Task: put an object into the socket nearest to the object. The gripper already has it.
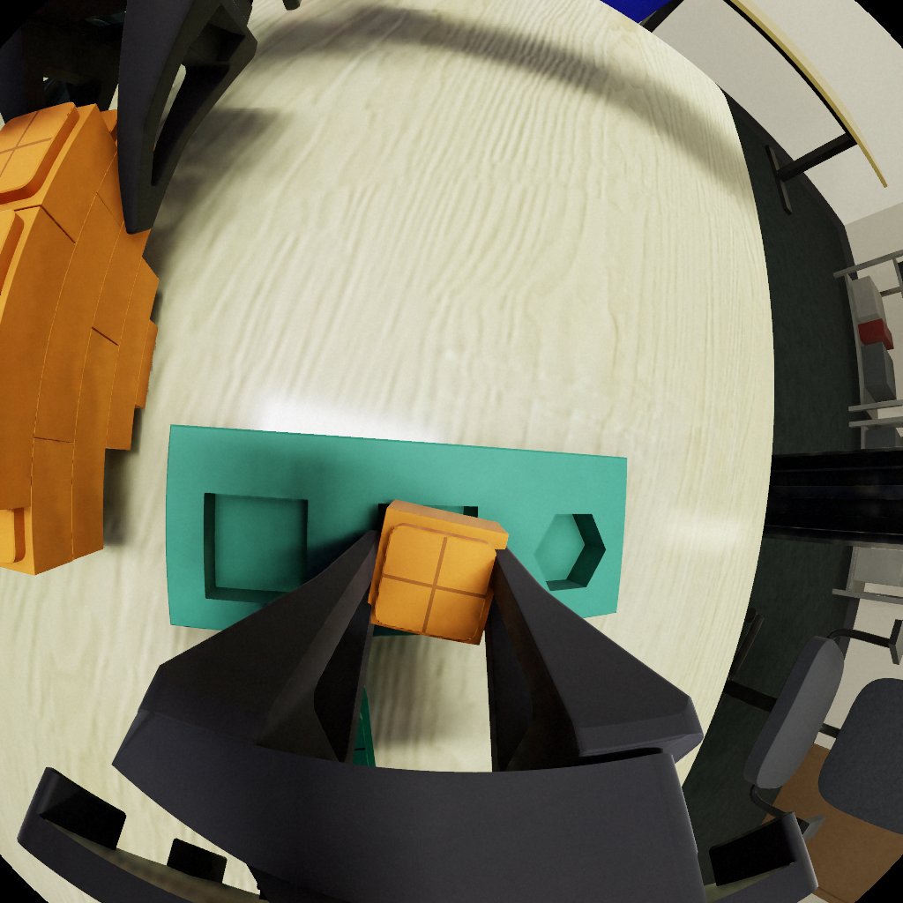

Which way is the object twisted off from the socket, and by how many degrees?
Clockwise, 10°
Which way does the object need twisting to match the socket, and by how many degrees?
Counterclockwise, 10°
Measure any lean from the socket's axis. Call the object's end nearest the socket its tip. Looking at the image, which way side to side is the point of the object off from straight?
Right
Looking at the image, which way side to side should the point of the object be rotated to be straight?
Left
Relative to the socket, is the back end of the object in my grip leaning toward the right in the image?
No
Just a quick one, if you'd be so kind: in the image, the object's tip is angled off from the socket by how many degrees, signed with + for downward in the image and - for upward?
-3°
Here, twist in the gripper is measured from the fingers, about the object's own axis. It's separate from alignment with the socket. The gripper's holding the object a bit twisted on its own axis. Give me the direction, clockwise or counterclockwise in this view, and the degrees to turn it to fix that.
Counterclockwise, 10°
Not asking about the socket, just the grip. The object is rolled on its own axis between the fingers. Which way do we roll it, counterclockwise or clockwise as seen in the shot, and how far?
Counterclockwise, 10°
